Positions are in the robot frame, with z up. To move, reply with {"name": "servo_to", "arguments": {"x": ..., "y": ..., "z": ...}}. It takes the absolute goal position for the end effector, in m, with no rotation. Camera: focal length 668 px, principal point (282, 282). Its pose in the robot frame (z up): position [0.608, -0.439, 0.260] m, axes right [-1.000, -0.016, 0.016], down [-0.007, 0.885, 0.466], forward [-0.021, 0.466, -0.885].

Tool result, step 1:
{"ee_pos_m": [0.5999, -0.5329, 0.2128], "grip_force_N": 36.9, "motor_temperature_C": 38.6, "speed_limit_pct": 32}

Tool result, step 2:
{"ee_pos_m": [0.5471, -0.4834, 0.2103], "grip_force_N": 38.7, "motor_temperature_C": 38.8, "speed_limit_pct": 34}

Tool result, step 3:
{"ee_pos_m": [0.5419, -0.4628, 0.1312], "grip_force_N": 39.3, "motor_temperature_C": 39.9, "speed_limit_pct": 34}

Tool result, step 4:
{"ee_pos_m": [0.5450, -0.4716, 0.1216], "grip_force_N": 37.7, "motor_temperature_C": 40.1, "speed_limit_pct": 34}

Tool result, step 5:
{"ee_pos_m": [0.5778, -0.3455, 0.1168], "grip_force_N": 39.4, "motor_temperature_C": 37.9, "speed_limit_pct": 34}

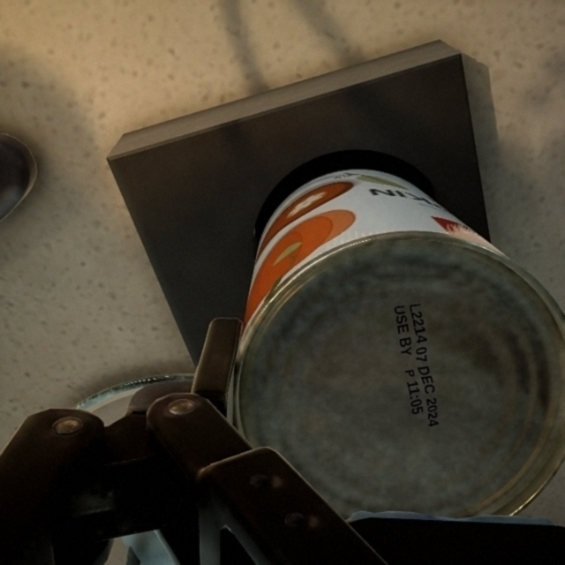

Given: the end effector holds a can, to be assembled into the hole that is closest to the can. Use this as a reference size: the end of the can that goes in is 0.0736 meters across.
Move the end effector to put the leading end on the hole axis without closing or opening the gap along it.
{"name": "servo_to", "arguments": {"x": 0.5787, "y": -0.3511, "z": 0.1168}}
